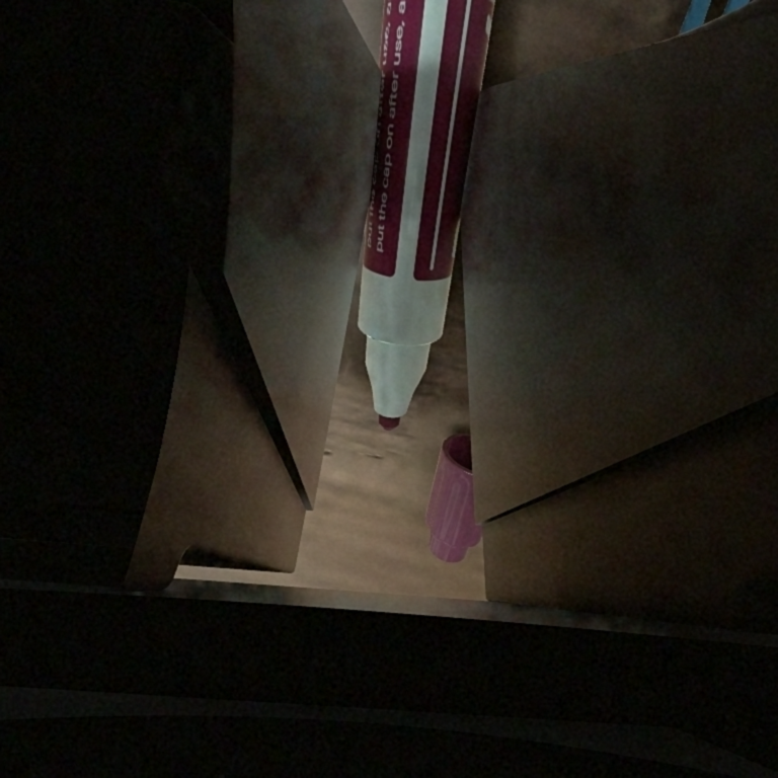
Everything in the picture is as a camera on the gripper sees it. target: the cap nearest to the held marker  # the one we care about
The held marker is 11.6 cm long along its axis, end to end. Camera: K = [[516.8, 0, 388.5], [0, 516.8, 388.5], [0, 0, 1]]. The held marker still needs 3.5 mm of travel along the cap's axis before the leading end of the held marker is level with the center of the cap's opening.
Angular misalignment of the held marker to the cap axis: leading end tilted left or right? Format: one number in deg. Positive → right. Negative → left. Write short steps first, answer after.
Leading end at (388, 427)
50 mm back along its center line: (416, 195)
If it were straight, that would be at (435, 198)
The difference has a component of 19.4 px left
At about 5.51 px/mm, that's 19.4 / 5.51 = 3.5 mm
Its back end leans asin(3.5 / 50) = 4° that way, so its leading end points right
Answer: 4
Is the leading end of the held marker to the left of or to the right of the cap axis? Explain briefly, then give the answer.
Leading end at (388, 427), cap at (477, 453)
Gap along the axis ≈ 3.5 mm
Pushed straight in, it lands at (385, 440)
Its miss has a component of 92.0 px left
Scale that way ≈ 4.35 px/mm
Offset = 92.0 / 4.35 = 21.1 mm
Answer: Left
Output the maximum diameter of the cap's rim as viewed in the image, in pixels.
62 px
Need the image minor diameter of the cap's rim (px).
33 px
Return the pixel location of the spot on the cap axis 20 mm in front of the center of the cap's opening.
(500, 378)
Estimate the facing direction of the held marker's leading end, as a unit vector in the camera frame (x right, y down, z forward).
[-0.10, 0.87, 0.48]
